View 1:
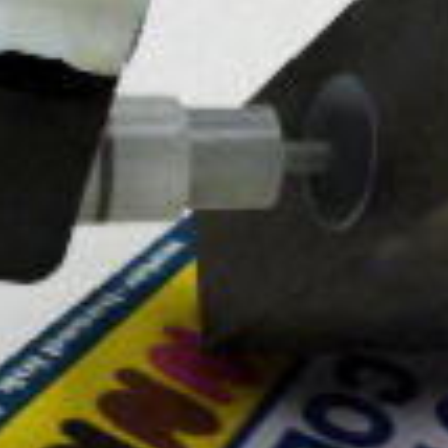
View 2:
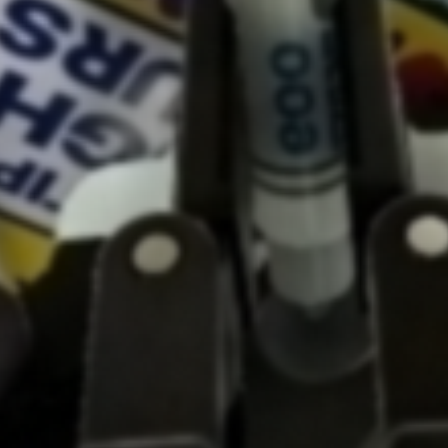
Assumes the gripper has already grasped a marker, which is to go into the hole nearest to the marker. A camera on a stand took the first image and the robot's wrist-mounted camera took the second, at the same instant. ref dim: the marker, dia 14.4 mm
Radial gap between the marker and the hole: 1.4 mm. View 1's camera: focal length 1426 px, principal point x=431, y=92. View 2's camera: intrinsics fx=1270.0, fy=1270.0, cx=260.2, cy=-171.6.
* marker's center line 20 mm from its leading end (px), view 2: x=305, y=201
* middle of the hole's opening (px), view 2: x=320, y=320
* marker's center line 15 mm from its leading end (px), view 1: x=207, y=158
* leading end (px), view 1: x=333, y=155
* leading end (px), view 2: x=316, y=315
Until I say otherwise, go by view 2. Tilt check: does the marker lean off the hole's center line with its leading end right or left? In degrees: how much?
7.3° left
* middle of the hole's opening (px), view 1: x=338, y=151
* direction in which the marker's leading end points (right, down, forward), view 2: [0.10, 0.91, 0.40]
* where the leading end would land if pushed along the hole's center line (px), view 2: x=317, y=318
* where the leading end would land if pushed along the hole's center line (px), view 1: x=338, y=156
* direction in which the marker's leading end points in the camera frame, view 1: [0.92, 0.00, 0.39]
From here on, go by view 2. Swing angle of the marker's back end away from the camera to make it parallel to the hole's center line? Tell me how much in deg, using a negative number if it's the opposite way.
-6.6
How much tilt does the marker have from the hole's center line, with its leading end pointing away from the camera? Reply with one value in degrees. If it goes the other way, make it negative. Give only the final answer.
-6.6
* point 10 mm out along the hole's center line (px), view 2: x=307, y=273
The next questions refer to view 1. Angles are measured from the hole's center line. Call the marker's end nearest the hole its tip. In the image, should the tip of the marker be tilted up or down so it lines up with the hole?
down
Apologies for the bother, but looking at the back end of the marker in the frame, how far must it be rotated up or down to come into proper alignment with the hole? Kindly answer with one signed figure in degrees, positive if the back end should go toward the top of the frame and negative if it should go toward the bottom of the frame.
+4.6°
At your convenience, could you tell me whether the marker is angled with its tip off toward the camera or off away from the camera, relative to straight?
Toward
